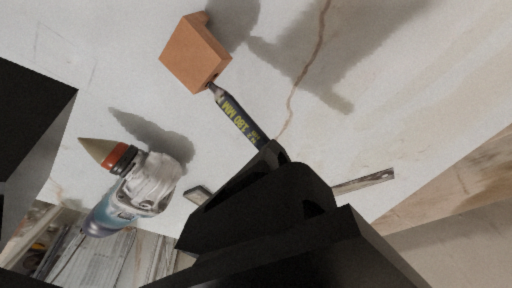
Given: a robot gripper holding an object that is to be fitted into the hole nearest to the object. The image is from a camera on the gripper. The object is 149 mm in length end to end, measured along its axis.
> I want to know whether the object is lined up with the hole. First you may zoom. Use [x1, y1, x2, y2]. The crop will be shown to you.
[170, 40, 270, 140]
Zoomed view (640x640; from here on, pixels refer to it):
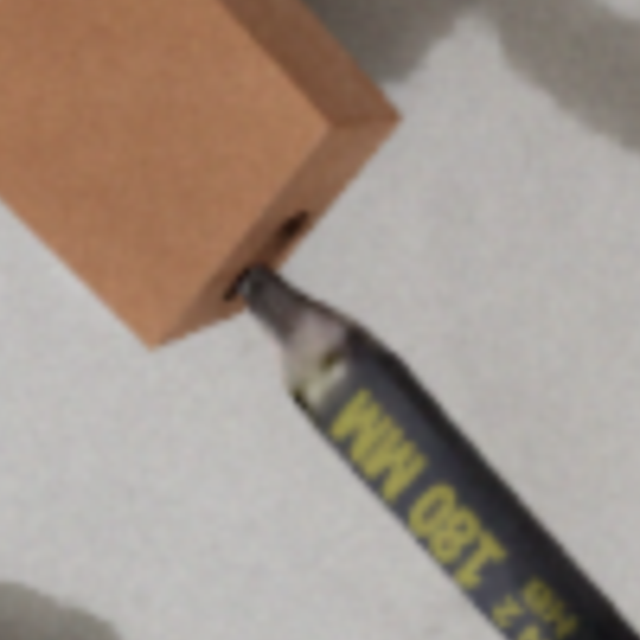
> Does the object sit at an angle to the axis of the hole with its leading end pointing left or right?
right
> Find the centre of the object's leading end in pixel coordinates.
(250, 275)
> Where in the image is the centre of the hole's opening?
(266, 256)
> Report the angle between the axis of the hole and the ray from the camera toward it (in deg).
78
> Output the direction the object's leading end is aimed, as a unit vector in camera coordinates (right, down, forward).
[-0.66, -0.74, -0.15]
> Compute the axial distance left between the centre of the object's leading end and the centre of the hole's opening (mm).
0.9
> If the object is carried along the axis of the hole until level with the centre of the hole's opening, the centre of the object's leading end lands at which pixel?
(244, 270)
